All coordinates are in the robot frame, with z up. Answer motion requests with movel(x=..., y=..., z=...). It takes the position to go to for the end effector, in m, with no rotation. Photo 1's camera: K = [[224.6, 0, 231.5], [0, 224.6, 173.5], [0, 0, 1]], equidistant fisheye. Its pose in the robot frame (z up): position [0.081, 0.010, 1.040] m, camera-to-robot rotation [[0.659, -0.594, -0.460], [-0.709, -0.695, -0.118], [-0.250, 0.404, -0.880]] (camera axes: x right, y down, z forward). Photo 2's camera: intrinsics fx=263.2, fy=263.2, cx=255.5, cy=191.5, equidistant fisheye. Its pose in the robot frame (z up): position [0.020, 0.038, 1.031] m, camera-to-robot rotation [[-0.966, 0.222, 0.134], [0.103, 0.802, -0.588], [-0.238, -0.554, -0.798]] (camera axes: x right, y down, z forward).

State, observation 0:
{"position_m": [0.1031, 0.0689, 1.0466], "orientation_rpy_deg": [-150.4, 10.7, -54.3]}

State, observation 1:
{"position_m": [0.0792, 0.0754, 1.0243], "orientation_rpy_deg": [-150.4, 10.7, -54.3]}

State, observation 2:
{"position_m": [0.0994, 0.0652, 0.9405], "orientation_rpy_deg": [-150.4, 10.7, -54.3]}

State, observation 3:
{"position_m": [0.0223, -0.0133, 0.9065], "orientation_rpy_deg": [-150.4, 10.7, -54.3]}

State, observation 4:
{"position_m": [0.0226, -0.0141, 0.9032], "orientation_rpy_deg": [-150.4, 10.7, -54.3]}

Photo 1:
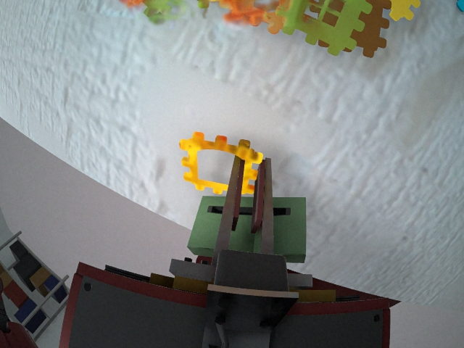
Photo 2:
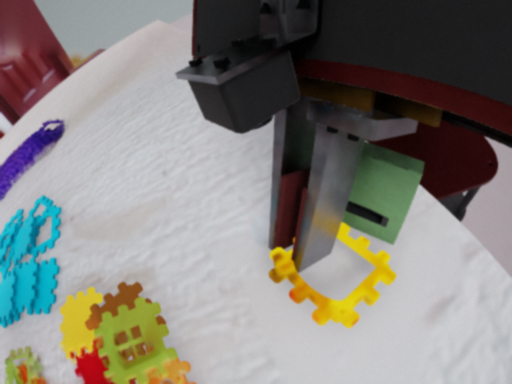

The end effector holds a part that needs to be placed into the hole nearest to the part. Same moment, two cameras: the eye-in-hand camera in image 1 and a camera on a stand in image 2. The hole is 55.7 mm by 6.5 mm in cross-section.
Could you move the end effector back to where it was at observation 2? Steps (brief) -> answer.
Now at [0.0226, -0.0141, 0.9032]
Move by [0.0768, 0.0793, 0.0373]
x: 0.0226 + 0.0768 = 0.0994
y: -0.0141 + 0.0793 = 0.0652
z: 0.9032 + 0.0373 = 0.9405
Answer: movel(x=0.0994, y=0.0652, z=0.9405)
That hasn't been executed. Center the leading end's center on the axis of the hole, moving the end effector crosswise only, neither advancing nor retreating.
movel(x=0.0377, y=-0.0330, z=0.9135)
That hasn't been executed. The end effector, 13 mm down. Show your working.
Now at [0.0226, -0.0141, 0.9032]
Move by [0.0000, 0.0000, -0.0130]
x: 0.0226 + 0.0000 = 0.0226
y: -0.0141 + 0.0000 = -0.0141
z: 0.9032 - 0.0130 = 0.8902
Answer: movel(x=0.0226, y=-0.0141, z=0.8902)
